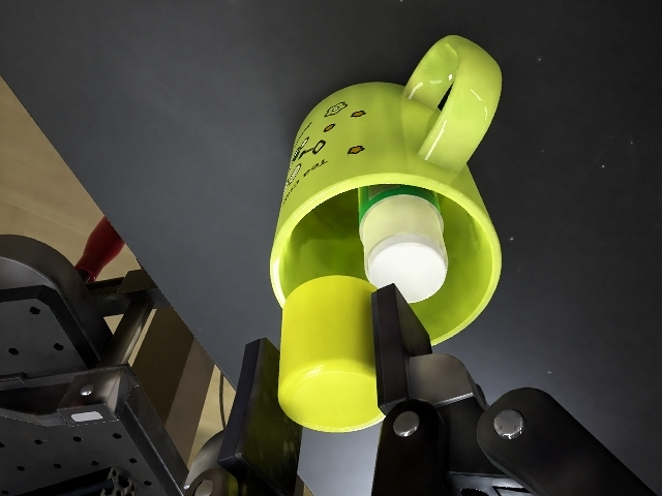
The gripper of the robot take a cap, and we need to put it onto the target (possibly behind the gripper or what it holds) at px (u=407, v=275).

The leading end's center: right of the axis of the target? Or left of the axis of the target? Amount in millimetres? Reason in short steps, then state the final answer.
Leading end at [336, 313], target at [407, 275]
Gap along the axis ≈ 19.4 mm
Pushed straight on, it lands at [337, 271]
Its miss has a component of 69.8 px left
Scale that way ≈ 3.16 px/mm
Offset = 69.8 / 3.16 = 22.1 mm
So: Left, 22.1 mm
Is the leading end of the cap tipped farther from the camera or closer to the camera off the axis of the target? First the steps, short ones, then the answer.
Leading end at [336, 313]
20 mm back along its center line: [338, 370]
If it were straight, that would be at [334, 366]
The difference has a component of 4.7 px farther from the camera
At about 2.63 px/mm, that's 4.7 / 2.63 = 1.8 mm
Its tail end leans asin(1.8 / 20) = 5° that way, so its leading end points closer to the camera
So: Closer
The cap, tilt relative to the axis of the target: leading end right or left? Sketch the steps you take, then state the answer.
Leading end at [336, 313]
20 mm back along its center line: [338, 370]
If it were straight, that would be at [334, 366]
The difference has a component of 2.6 px right
At about 3.86 px/mm, that's 2.6 / 3.86 = 0.7 mm
Its tail end leans asin(0.7 / 20) = 2° that way, so its leading end points left
So: Left
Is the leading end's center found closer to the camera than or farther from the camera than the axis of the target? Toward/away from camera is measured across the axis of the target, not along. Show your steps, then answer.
Leading end at [336, 313], target at [407, 275]
Gap along the axis ≈ 19.4 mm
Pushed straight on, it lands at [337, 271]
Its miss has a component of 8.1 px closer to the camera
Scale that way ≈ 2.46 px/mm
Offset = 8.1 / 2.46 = 3.3 mm
So: Closer
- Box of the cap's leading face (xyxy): [283, 275, 389, 346]
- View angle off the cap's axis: 48°
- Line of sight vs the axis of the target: 39°
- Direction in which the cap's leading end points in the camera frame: [-0.02, -0.66, 0.75]
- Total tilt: 6°
